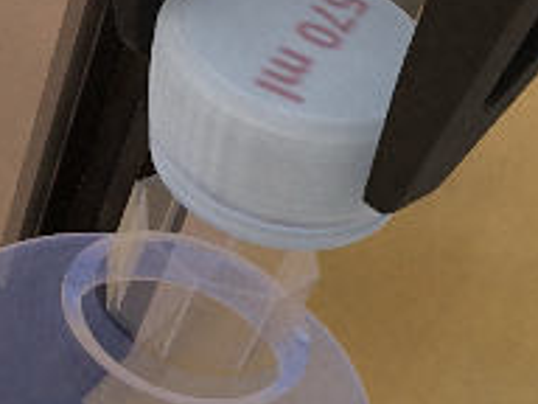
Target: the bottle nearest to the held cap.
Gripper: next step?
Tilt the held cap's rear end 9 deg to the right and 10 deg further from the camera, pivoting on its leading end. Shift the held cap 2.1 mm to the left and 4.3 mm further from the camera. Then slide it straight on.
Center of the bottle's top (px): (230, 229)
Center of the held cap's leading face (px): (280, 159)
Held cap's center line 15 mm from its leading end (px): (302, 62)
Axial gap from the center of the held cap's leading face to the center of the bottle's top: 16.2 mm
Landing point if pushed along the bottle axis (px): (236, 252)
